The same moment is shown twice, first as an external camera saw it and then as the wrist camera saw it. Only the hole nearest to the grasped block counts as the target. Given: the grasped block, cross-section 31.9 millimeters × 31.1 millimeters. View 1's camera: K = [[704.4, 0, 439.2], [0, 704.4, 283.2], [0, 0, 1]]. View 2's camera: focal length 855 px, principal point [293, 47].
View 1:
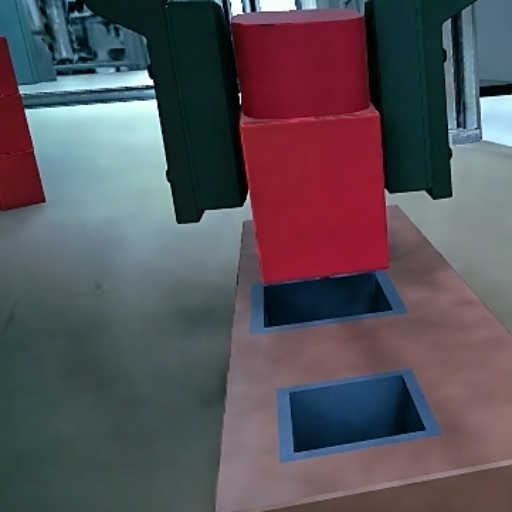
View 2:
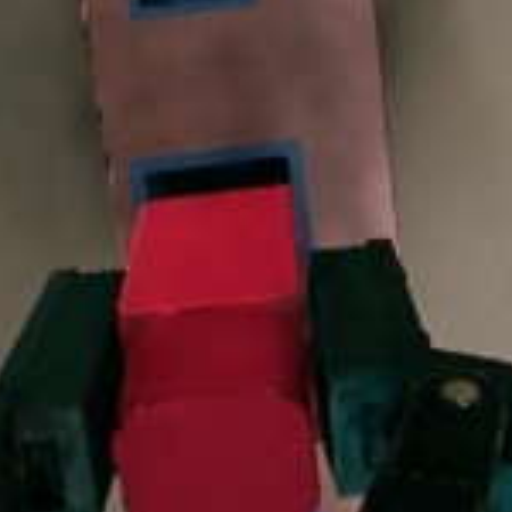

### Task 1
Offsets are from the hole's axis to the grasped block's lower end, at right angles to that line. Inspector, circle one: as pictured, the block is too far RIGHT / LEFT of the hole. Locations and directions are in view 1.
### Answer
Right

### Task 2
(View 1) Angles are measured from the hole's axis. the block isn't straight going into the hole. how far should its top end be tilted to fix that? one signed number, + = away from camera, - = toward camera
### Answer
+8°
